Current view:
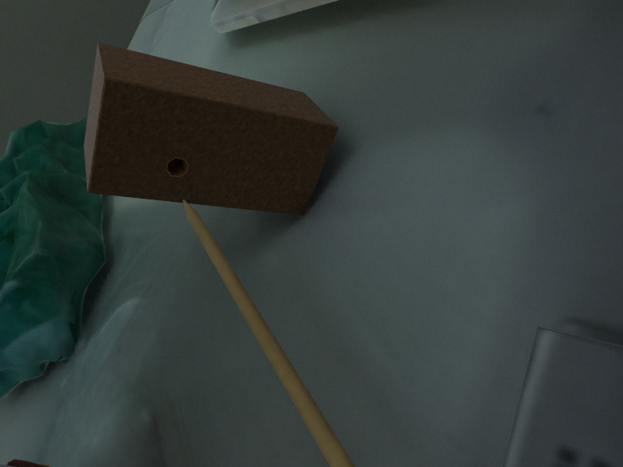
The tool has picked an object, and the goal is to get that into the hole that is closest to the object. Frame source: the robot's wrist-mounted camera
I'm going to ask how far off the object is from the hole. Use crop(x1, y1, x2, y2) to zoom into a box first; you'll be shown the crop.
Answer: crop(120, 130, 250, 260)
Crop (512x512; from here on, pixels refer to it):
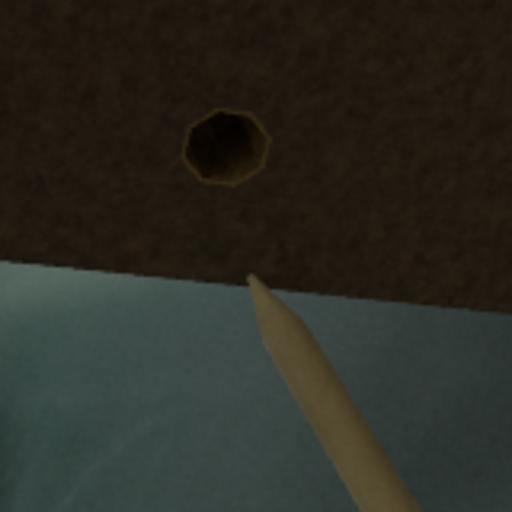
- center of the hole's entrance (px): (226, 147)
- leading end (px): (251, 277)
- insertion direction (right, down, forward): [-0.37, -0.56, 0.74]
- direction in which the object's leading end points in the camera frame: [-0.46, -0.50, 0.73]
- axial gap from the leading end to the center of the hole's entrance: 30.6 mm
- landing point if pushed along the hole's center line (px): (198, 130)
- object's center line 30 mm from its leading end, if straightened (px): (316, 459)
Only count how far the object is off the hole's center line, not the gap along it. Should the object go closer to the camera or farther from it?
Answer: Farther
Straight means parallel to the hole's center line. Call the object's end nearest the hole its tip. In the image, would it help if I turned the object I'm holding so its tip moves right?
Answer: Yes
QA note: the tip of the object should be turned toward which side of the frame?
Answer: Right
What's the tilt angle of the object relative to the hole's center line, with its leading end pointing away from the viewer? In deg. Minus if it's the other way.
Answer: 2.0
